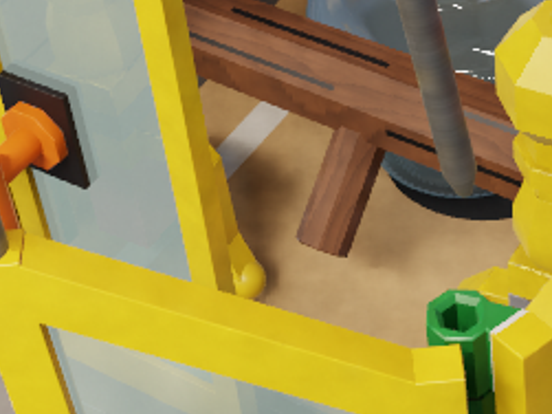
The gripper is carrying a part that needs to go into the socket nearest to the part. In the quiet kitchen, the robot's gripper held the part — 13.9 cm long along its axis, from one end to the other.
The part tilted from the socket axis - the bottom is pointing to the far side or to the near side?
Far side
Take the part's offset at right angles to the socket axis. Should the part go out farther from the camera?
Yes
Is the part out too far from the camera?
No
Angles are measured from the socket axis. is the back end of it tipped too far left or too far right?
left
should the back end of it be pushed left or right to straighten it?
right
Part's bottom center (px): (465, 193)
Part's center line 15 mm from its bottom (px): (442, 101)
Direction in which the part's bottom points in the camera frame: [0.27, 0.69, 0.67]
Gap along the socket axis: 25 mm
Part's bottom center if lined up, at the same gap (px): (450, 167)
